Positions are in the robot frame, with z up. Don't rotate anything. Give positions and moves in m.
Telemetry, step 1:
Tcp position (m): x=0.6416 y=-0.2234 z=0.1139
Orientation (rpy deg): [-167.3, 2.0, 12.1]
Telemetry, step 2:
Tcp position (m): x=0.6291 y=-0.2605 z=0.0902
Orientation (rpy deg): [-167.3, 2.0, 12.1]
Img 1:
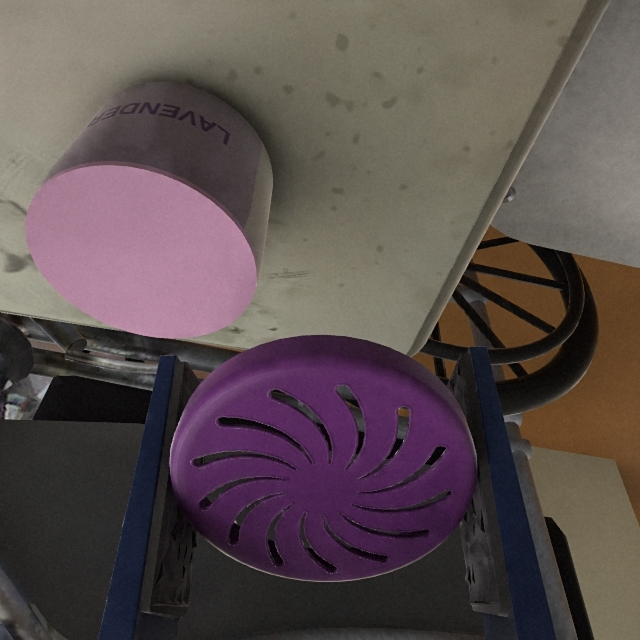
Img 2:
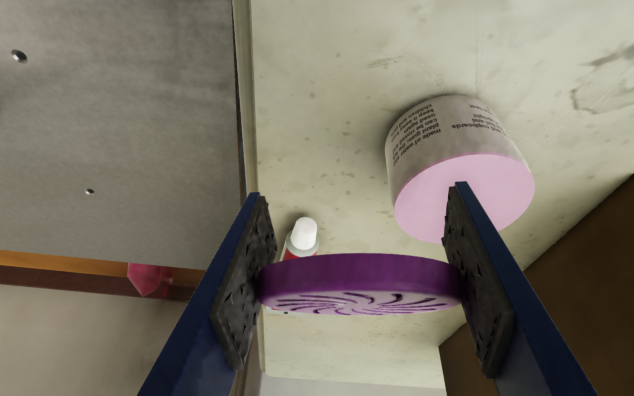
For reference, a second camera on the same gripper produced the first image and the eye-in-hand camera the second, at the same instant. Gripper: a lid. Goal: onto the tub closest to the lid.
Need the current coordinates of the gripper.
x=0.6291 y=-0.2605 z=0.0902
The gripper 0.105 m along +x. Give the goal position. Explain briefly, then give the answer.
Now at x=0.6291 y=-0.2605 z=0.0902
Move by x=0.1050 y=0.0000 z=0.0000
x: 0.6291 + 0.1050 = 0.7341
y: -0.2605 + 0.0000 = -0.2605
z: 0.0902 + 0.0000 = 0.0902
Answer: x=0.7341 y=-0.2605 z=0.0902
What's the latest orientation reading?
[-167.3, 2.0, 12.1]
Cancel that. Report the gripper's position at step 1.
x=0.6416 y=-0.2234 z=0.1139
